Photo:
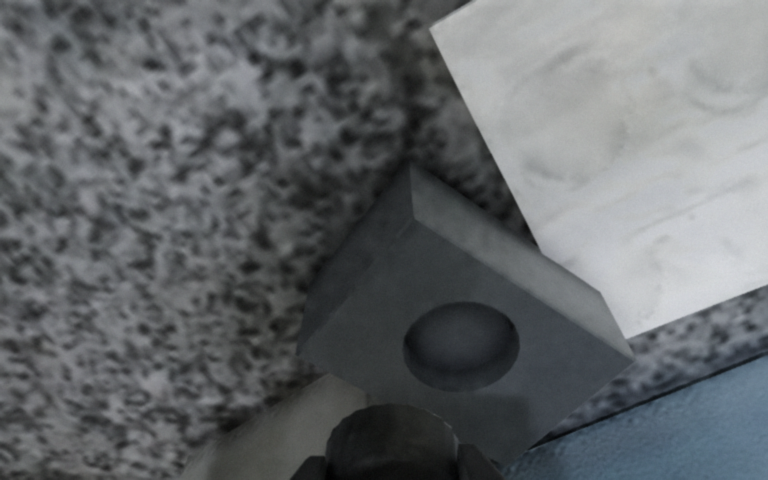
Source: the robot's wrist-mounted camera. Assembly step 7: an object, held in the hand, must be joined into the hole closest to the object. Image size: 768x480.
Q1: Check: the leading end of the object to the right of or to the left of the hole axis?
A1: left
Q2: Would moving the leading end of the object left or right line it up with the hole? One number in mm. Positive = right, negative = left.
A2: 16
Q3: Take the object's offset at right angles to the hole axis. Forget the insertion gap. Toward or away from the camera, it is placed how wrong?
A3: Too much toward the camera
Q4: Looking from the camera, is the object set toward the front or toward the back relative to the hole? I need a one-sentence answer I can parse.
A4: It is set toward the front.
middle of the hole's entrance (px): (460, 349)
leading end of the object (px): (392, 450)
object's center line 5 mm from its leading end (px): (392, 471)
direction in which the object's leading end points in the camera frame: [0.01, -0.48, 0.88]
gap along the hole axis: 30 mm
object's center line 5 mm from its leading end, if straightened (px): (392, 471)
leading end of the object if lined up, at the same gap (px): (477, 451)
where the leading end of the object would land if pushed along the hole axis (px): (391, 348)
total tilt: 1 deg
